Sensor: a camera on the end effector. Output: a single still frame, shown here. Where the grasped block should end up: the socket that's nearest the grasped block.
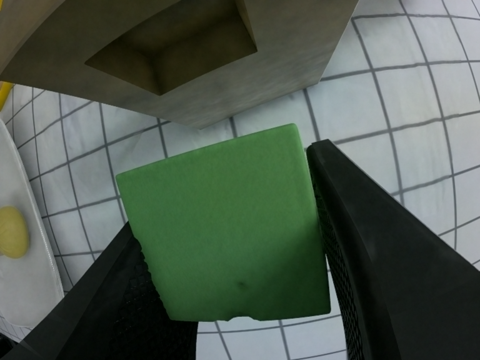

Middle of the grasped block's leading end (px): [222, 145]
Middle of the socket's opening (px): [185, 51]
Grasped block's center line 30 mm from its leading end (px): [255, 266]
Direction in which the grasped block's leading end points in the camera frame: [-0.25, -0.96, -0.12]
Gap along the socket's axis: 26 mm
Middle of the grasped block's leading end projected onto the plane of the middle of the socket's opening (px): [186, 50]
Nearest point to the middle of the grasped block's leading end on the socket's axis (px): [221, 146]

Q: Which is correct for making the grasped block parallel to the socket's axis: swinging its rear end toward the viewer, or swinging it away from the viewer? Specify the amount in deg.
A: Toward, 5°

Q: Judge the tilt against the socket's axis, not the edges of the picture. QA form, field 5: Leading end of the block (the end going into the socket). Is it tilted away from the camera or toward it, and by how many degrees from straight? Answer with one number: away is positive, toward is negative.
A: -5°

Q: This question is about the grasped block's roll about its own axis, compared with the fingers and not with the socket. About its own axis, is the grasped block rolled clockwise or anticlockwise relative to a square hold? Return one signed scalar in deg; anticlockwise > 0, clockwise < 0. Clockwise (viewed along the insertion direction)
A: +3

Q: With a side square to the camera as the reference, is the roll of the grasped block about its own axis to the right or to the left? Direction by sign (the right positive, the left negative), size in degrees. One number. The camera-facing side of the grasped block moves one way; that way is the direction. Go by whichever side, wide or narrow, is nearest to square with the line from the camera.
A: -19

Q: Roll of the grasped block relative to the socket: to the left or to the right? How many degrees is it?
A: Left, 6°

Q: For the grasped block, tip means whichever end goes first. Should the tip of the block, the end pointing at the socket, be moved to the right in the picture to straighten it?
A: No
